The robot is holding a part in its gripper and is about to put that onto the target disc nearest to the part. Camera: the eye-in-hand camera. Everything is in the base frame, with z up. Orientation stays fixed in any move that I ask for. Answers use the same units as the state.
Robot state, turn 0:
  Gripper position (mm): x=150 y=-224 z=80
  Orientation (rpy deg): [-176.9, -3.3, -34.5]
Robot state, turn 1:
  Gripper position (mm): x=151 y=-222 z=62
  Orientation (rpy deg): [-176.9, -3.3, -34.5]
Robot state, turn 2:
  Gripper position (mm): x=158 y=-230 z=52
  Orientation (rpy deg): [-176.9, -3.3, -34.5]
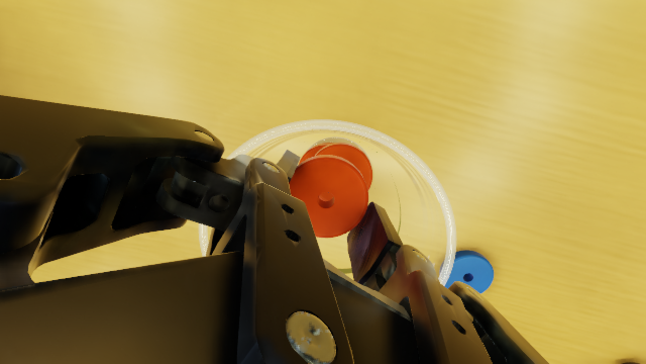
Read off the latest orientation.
[-176.9, -3.3, -34.5]
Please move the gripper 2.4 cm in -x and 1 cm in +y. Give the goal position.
x=134 y=-220 z=52
